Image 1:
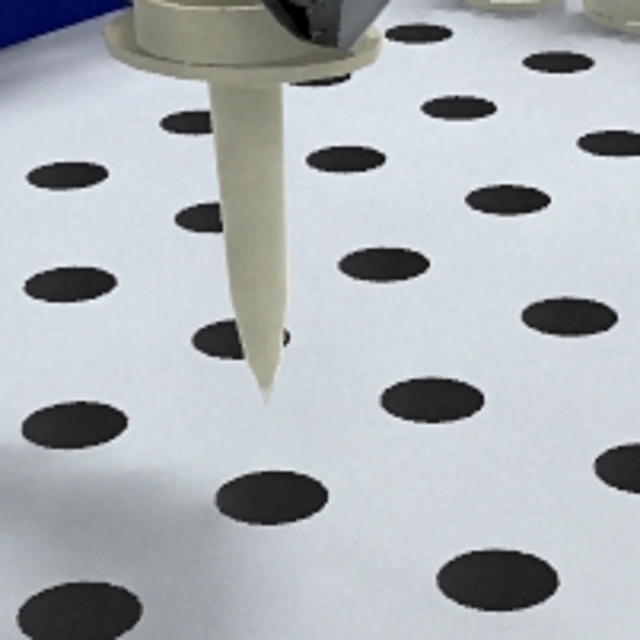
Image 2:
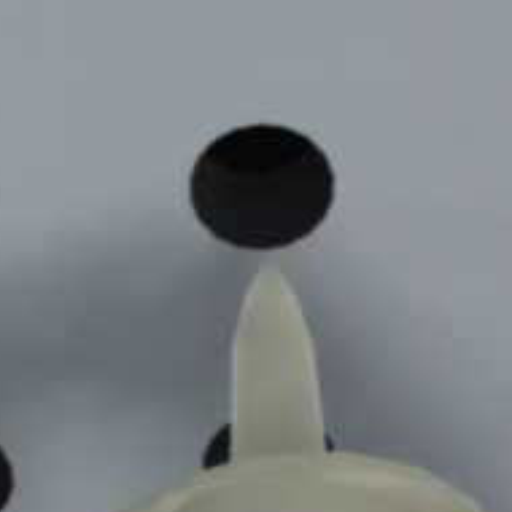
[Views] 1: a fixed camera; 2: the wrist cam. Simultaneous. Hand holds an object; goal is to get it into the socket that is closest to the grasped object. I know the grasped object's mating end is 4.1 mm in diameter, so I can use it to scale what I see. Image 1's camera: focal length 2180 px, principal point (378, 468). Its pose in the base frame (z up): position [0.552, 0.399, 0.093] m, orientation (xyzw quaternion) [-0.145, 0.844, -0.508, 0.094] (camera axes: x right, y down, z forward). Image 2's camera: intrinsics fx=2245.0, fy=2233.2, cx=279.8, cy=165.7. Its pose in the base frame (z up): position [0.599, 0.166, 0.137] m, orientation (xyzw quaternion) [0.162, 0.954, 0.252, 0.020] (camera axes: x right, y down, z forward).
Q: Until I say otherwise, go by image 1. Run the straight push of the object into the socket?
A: Yes. It's lined up and straight, so guide it straight in.
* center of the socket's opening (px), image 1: (271, 497)
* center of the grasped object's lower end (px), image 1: (267, 408)
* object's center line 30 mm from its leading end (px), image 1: (244, 76)
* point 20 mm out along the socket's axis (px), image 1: (263, 290)
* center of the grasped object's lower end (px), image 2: (268, 257)
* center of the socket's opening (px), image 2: (261, 187)
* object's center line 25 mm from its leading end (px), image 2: (279, 493)
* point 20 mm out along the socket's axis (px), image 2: (273, 345)
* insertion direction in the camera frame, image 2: [-0.04, -0.49, 0.87]
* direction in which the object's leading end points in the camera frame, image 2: [-0.03, -0.51, 0.86]
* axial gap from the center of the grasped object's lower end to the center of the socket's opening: 9.0 mm
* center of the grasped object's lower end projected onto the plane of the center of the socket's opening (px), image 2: (263, 190)
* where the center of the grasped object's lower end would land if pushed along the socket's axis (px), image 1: (270, 498)
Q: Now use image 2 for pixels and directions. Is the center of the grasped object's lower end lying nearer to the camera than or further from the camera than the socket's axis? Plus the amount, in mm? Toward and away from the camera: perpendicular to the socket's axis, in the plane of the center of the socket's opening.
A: further, 0.2 mm
